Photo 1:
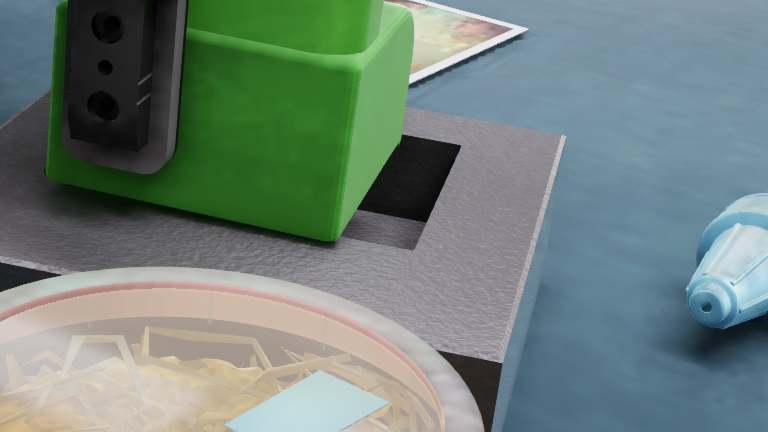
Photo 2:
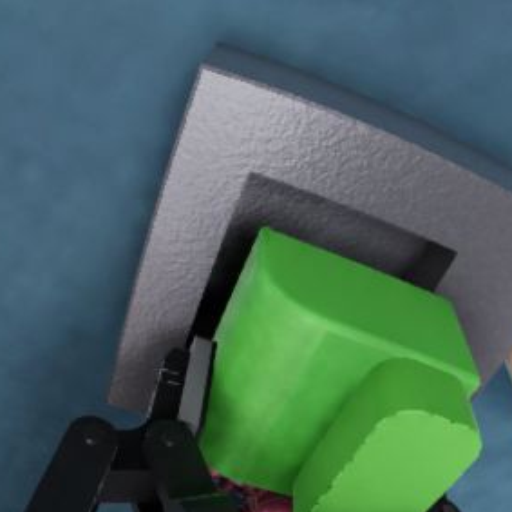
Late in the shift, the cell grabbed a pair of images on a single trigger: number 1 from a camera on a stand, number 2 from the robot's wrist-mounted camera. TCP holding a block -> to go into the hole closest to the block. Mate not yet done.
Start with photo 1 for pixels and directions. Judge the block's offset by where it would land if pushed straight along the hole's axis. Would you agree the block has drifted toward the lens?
Yes

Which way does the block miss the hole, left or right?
left
